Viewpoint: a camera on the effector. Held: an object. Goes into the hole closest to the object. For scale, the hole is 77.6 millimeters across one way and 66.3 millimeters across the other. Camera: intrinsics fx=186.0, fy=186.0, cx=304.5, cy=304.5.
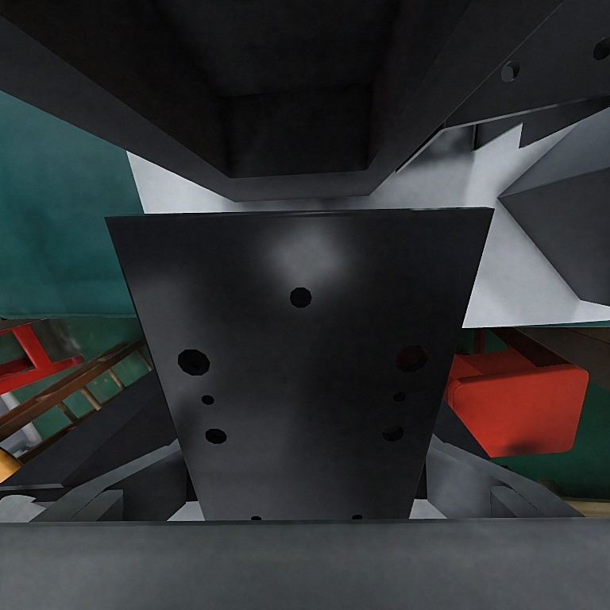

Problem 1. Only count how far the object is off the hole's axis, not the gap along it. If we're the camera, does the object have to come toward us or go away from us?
toward us

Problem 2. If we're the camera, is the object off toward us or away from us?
away from us

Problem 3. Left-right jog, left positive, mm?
5.8 mm
